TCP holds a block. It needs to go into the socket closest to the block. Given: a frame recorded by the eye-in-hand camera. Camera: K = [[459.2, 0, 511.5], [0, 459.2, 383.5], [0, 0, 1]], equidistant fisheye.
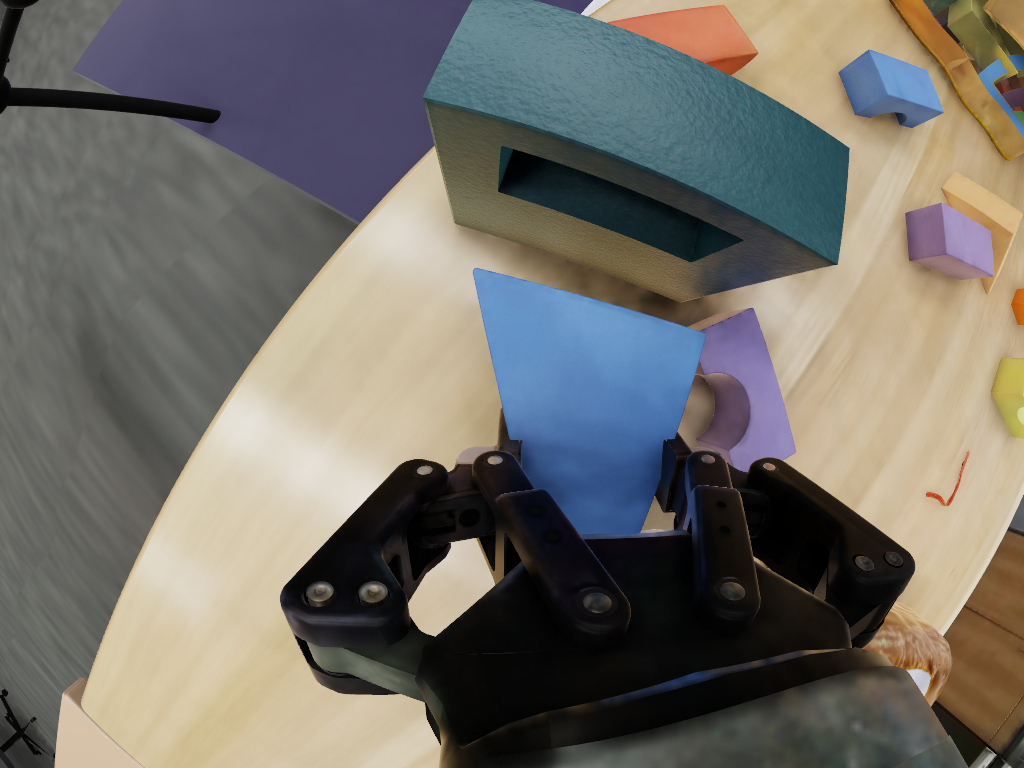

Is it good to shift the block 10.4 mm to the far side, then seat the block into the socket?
No. That move goes the wrong way. Swing the block's back end 2 degrees left and 8 degrees to the near side, pivoting on its leading end. Move the block 10.4 mm to the near side. Then push it straight in.
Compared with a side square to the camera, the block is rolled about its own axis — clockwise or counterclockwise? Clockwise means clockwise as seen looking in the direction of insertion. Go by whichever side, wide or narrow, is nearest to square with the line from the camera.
Clockwise
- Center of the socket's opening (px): x=612, y=209
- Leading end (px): x=585, y=298
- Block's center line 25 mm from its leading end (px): x=566, y=371
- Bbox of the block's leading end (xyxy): [473, 266, 707, 333]
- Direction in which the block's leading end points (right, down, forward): [0.25, -0.95, -0.18]
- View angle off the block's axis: 88 degrees
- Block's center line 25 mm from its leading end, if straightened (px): x=563, y=370
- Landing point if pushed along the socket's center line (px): x=609, y=220
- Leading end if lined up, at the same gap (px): x=587, y=293
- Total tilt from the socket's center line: 8 degrees
